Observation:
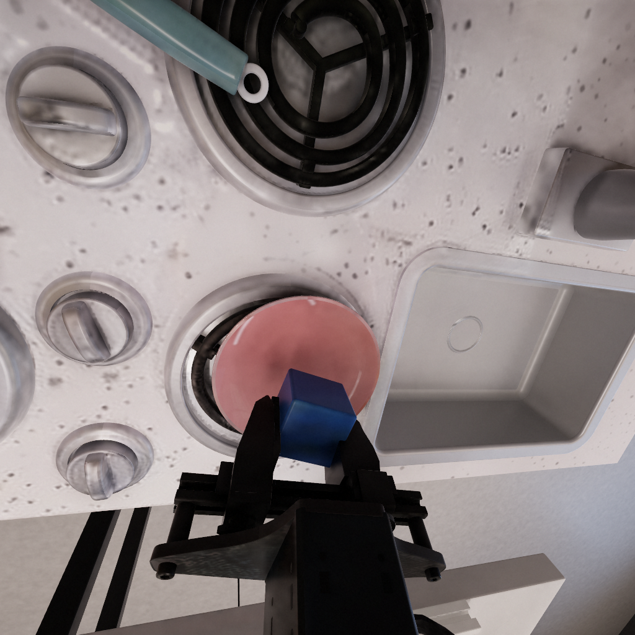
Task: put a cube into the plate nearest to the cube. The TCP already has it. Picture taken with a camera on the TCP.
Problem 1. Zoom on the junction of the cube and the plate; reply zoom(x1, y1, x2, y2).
zoom(100, 190, 420, 510)
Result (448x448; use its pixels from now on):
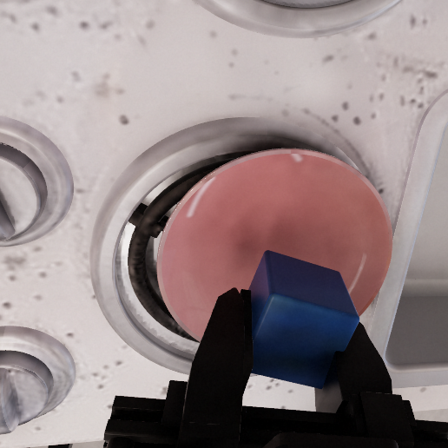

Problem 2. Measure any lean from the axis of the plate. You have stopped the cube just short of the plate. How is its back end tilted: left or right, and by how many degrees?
Left, 4°

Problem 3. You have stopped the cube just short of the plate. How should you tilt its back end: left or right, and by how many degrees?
Right, 4°

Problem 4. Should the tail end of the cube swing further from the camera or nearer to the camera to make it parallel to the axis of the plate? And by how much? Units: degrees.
further, 5°

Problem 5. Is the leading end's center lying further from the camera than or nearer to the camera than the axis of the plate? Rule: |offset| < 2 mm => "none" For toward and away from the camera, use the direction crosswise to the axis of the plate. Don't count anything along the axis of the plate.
none

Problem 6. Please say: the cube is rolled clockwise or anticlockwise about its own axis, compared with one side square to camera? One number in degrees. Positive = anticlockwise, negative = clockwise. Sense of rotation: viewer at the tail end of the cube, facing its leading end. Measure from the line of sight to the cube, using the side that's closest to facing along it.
-32

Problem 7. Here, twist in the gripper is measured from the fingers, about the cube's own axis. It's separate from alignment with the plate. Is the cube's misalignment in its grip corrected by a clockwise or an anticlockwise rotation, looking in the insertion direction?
Anticlockwise

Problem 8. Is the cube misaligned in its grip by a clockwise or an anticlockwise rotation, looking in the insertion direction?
Clockwise
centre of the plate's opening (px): (282, 263)
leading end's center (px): (289, 292)
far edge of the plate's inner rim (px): (310, 344)
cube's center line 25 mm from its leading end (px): (297, 336)
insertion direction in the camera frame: [-0.24, -0.36, 0.90]
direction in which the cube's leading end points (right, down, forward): [-0.14, -0.31, 0.94]
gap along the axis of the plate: 19.1 mm
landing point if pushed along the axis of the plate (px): (279, 265)
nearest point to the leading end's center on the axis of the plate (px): (291, 290)
